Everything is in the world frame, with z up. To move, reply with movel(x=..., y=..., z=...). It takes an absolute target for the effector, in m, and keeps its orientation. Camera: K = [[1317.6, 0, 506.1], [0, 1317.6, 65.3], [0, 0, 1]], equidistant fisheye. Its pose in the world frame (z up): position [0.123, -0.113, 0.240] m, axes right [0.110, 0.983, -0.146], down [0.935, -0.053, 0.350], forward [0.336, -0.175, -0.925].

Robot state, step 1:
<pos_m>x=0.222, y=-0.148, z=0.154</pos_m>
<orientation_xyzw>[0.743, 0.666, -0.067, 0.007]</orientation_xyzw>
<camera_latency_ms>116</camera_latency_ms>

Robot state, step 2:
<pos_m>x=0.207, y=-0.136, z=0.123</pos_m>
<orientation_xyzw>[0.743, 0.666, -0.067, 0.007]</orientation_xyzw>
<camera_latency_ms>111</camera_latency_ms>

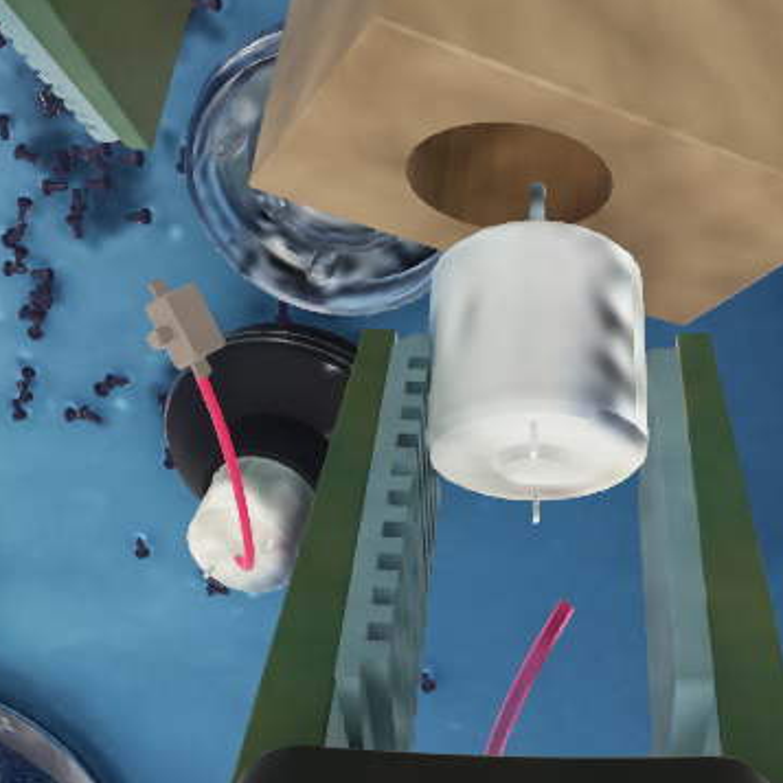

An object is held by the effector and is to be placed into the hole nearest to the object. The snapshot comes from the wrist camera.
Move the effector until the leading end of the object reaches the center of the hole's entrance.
movel(x=0.210, y=-0.141, z=0.114)
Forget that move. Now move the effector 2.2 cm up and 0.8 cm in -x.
movel(x=0.199, y=-0.136, z=0.145)
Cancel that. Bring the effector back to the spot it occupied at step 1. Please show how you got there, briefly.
Now at x=0.207, y=-0.136, z=0.123
Move by x=0.015, y=-0.012, z=0.031
x: 0.207 + 0.015 = 0.222
y: -0.136 - 0.012 = -0.148
z: 0.123 + 0.031 = 0.154
Final answer: movel(x=0.222, y=-0.148, z=0.154)
